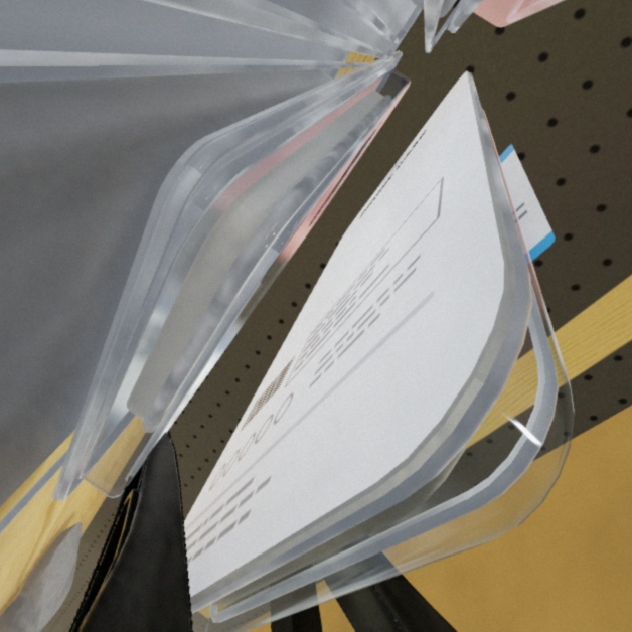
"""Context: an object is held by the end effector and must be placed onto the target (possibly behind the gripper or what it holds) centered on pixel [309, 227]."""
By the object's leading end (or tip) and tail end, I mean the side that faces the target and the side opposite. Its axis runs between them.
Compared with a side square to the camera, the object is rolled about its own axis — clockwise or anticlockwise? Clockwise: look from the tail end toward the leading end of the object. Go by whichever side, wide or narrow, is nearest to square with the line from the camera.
anticlockwise
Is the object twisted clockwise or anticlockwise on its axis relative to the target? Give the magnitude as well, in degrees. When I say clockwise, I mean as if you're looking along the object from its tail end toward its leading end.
0°
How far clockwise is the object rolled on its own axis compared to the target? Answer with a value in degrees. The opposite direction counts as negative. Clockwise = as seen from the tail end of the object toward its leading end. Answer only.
0
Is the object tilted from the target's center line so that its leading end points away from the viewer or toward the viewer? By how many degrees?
away, 1°
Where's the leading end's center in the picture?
x=359, y=243
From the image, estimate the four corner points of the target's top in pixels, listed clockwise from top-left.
x=414, y=78, x=315, y=222, x=109, y=514, x=276, y=255
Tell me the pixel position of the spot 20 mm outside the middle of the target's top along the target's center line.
x=356, y=259
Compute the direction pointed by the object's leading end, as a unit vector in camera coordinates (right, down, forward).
[-0.82, -0.57, 0.07]
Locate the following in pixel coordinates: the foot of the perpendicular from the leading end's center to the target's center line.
x=349, y=254
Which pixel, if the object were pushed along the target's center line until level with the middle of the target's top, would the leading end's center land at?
x=318, y=215
